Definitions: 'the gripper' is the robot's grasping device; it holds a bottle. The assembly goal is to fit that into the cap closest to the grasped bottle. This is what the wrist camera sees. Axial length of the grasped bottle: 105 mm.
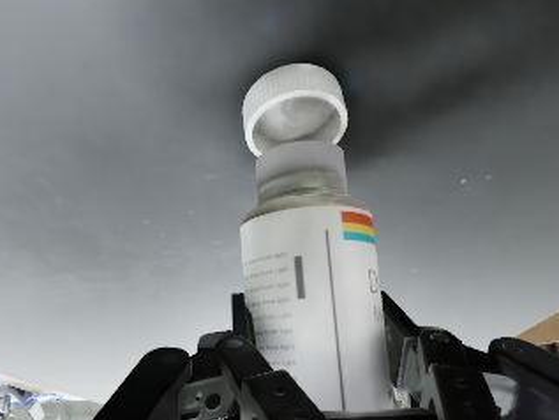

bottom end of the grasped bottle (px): [298, 160]
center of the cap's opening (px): [296, 131]
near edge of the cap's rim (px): [289, 97]
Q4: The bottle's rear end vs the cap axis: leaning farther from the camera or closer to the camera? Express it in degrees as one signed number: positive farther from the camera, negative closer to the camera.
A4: 15
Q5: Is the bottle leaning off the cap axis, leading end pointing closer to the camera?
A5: yes
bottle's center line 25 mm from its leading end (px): [304, 221]
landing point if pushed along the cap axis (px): [296, 145]
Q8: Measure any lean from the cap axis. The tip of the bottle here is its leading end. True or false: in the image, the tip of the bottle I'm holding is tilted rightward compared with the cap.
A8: True
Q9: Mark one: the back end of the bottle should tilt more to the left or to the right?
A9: right
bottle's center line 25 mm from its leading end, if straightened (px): [308, 213]
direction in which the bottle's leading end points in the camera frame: [-0.06, -0.98, 0.16]
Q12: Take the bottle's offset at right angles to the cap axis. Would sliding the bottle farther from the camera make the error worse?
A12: Yes
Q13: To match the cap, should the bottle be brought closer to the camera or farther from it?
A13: Closer
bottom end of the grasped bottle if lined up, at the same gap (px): [298, 146]
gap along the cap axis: 7.6 mm
